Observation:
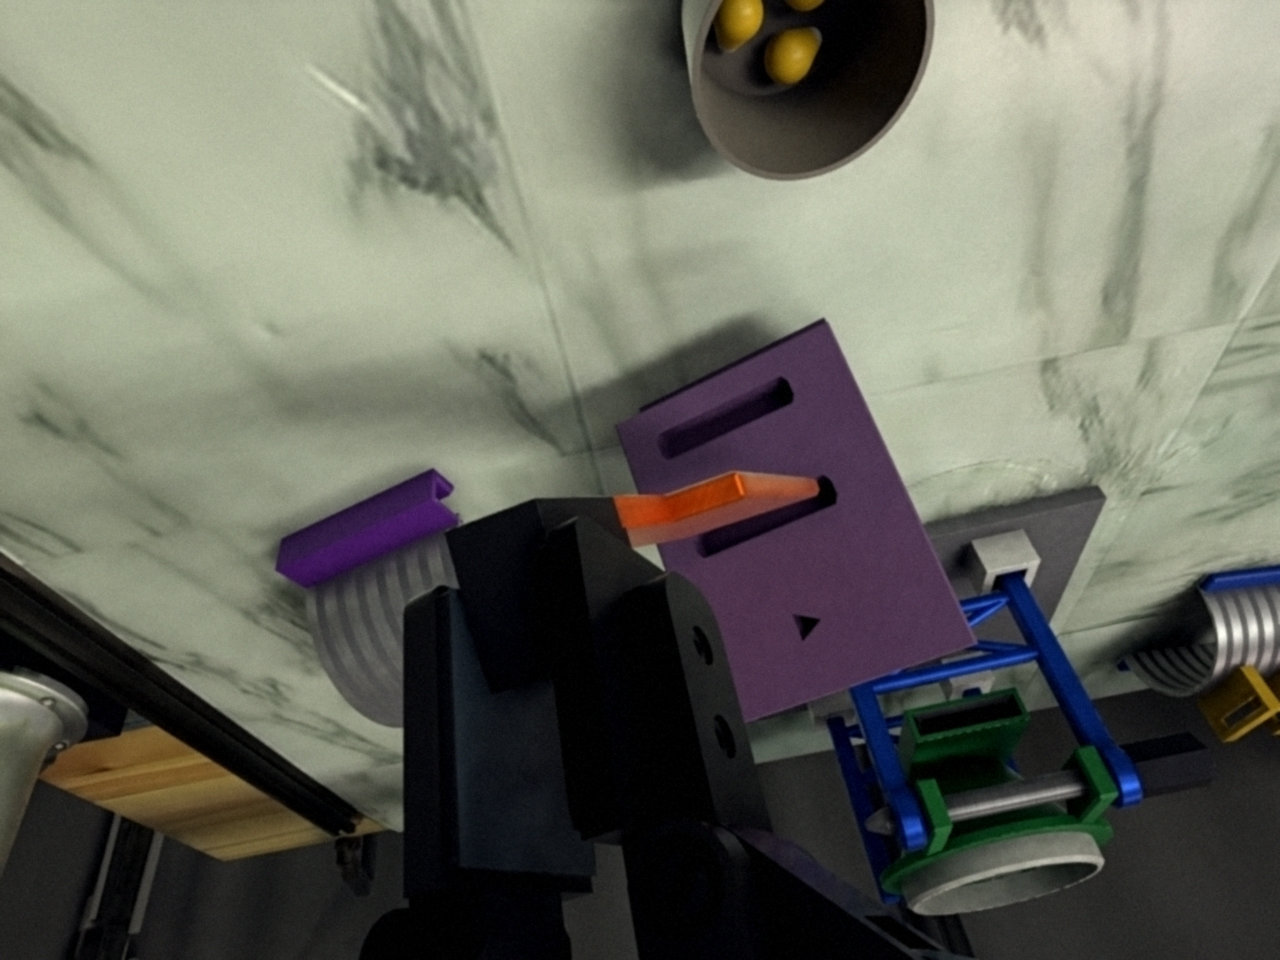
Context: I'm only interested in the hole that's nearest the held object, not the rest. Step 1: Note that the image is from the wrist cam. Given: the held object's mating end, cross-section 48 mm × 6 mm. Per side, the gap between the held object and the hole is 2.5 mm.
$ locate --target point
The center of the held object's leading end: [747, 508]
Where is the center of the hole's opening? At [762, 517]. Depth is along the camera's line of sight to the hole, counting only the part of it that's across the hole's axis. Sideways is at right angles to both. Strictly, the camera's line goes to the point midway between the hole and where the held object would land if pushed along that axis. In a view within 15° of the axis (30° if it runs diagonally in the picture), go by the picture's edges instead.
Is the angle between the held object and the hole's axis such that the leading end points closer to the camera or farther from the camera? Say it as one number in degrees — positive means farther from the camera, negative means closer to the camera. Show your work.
Leading end at [747, 508]
50 mm back along its center line: [703, 513]
If it were straight, that would be at [700, 482]
The difference has a component of 16.9 px closer to the camera
At about 3.57 px/mm, that's 16.9 / 3.57 = 4.7 mm
Its back end leans asin(4.7 / 50) = 5° that way, so its leading end points farther from the camera
Answer: 5
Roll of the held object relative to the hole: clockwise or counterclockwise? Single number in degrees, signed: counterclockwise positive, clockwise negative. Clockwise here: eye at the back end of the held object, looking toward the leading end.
-5
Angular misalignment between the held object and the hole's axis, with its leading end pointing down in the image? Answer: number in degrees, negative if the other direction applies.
-8
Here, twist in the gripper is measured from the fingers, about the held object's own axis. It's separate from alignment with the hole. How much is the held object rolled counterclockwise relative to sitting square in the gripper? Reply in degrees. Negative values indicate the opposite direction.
-6
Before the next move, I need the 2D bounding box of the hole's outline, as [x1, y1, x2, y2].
[689, 472, 840, 560]
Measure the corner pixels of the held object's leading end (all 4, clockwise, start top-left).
[678, 521], [815, 476], [821, 494], [683, 538]
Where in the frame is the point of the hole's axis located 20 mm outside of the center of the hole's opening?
[748, 509]
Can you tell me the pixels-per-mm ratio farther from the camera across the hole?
2.8
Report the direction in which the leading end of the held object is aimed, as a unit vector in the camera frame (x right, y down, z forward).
[0.36, 0.01, 0.93]
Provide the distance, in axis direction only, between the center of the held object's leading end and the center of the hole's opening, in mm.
20.0 mm
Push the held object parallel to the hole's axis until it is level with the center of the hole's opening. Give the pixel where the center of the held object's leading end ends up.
[761, 516]
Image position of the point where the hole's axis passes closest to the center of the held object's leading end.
[748, 509]
